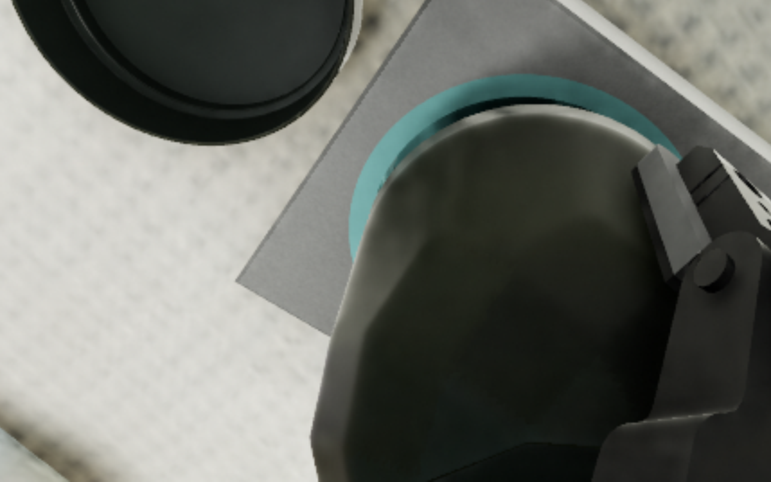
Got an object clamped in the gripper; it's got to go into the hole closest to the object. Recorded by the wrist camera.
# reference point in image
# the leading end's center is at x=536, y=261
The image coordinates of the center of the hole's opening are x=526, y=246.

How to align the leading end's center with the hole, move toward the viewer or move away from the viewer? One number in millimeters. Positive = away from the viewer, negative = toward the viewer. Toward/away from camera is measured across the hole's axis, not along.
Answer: 5

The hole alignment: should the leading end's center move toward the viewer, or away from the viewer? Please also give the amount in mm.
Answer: 5 mm away

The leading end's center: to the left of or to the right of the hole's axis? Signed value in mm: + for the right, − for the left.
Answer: 2

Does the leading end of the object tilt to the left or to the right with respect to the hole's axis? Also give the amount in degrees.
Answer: 4° left

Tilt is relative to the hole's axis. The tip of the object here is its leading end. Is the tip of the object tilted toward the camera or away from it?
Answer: toward

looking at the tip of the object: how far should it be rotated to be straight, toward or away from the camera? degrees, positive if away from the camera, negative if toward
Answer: +4°

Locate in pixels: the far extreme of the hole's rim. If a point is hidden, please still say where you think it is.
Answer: x=517, y=372

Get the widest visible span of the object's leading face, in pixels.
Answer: 340

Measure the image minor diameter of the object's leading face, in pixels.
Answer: 282

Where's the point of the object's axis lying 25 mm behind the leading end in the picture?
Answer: x=540, y=342

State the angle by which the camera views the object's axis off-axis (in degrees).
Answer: 37

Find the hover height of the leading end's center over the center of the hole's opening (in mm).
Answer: 14

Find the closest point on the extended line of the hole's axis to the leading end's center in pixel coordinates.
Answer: x=523, y=279

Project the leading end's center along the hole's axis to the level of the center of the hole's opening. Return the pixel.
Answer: x=537, y=230
